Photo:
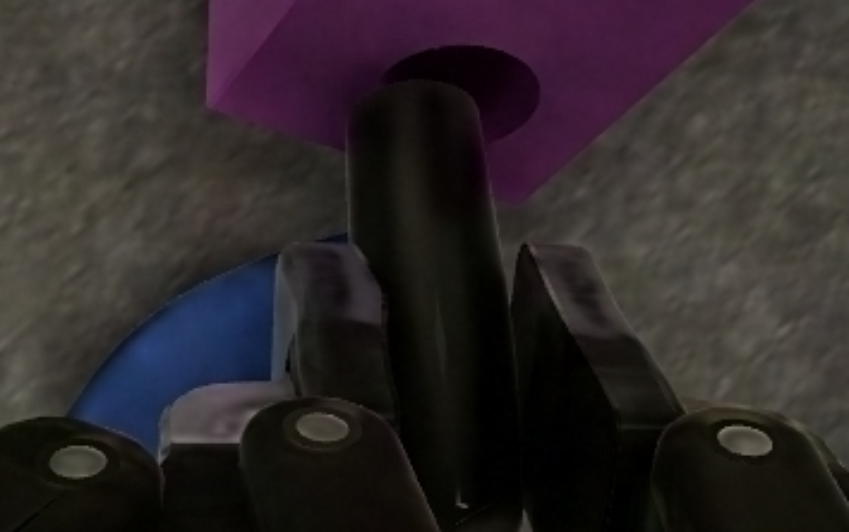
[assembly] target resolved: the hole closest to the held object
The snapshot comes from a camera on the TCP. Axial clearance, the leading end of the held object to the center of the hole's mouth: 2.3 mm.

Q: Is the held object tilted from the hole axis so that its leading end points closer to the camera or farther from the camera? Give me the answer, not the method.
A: closer
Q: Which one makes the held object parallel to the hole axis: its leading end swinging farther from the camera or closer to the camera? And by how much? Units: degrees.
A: farther, 2.4°
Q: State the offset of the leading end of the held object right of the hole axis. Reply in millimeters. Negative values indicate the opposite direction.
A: -5
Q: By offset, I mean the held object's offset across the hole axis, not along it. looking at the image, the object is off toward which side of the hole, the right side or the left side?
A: the left side
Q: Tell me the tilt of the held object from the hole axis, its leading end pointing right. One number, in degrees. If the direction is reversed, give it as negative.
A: -2.9
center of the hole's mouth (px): [455, 99]
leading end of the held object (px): [411, 117]
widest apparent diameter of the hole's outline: 170 px
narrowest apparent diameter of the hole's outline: 103 px
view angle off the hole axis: 52.2°
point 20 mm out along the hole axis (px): [462, 255]
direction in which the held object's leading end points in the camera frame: [-0.02, -0.90, 0.44]
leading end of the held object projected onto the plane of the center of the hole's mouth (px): [410, 101]
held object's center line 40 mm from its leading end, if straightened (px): [422, 450]
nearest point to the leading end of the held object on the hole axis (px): [455, 116]
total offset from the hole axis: 5 mm
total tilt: 3.7°
